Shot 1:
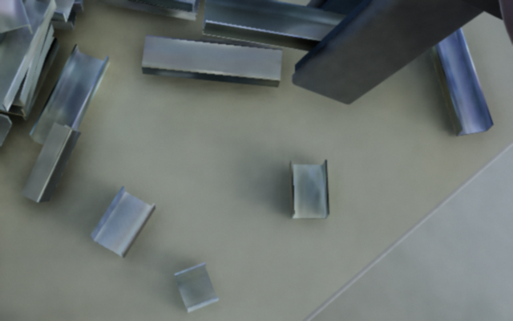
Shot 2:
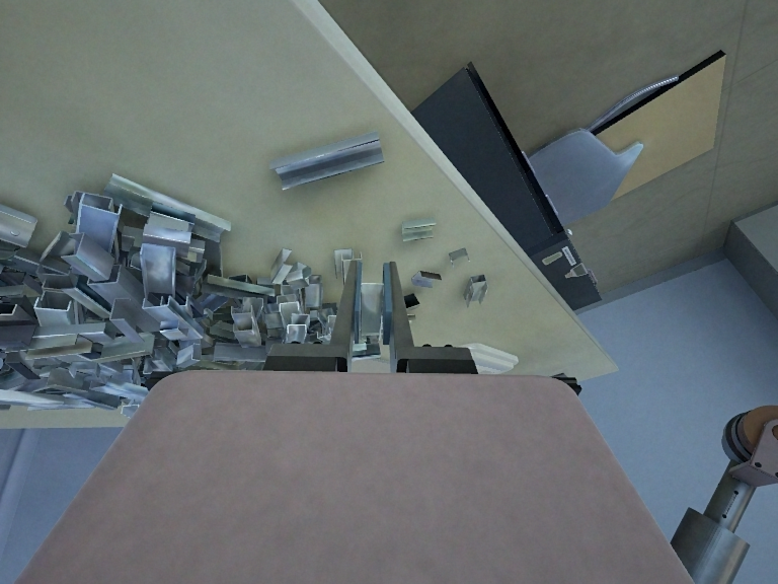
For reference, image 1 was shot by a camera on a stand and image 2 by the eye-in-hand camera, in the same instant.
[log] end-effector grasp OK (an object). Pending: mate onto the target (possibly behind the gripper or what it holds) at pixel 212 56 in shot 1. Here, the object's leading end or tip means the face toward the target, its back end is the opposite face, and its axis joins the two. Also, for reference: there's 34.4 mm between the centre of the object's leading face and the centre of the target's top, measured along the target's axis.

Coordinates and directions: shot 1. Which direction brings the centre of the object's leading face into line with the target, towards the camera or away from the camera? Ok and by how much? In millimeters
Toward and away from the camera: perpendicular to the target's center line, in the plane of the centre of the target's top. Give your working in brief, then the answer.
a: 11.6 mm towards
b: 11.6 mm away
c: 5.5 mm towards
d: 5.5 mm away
Shot 1: leading end at (284,32), target at (212,56)
Shot 2: leading end at (371,309), target at (352,280)
Let g be the gap along the axis, d the offset away from shot 1's camera, and s the offset to the right in shot 1
s ≈ 22.0 mm
In shot 1 it looks 9.3 mm out along the axis: 0.46 g + 0.88 d - 0.08 s = 9.3
In shot 2 it looks 18.4 mm out along the axis: 0.85 g - 0.08 d - 0.52 s = 18.4
Solving: g = 34.6 mm, d = -5.5 mm
Final answer: d
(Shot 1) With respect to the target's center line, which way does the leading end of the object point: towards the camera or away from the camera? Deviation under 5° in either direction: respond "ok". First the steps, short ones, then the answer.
Leading end at (284,32)
10 mm back along its center line: (293,11)
If it were straight, that would be at (289,15)
The difference has a component of 5.4 px away from the camera
At about 2.95 px/mm, that's 5.4 / 2.95 = 1.8 mm
Its back end leans asin(1.8 / 10) = 10° that way, so its leading end points towards the camera
Final answer: towards
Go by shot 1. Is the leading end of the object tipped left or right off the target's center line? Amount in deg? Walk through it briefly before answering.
Leading end at (284,32)
10 mm back along its center line: (293,11)
If it were straight, that would be at (289,15)
The difference has a component of 3.6 px right
At about 3.38 px/mm, that's 3.6 / 3.38 = 1.1 mm
Its back end leans asin(1.1 / 10) = 6° that way, so its leading end points left
Final answer: 6° left
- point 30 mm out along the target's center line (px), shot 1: (216,12)
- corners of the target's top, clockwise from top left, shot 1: (145,33), (282,47), (280,80), (141,66)
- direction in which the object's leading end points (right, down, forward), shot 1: [-0.22, 0.48, 0.85]
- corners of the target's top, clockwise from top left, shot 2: (341,261), (362,259), (360,296), (343,298)
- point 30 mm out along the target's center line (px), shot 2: (358,320)
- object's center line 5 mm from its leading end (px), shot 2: (371,317)
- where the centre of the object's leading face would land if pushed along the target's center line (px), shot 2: (363,261)
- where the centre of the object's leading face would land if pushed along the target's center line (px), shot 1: (272,80)
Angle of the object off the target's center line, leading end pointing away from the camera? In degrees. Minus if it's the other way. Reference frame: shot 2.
+8
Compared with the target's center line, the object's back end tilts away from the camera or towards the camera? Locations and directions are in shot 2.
towards
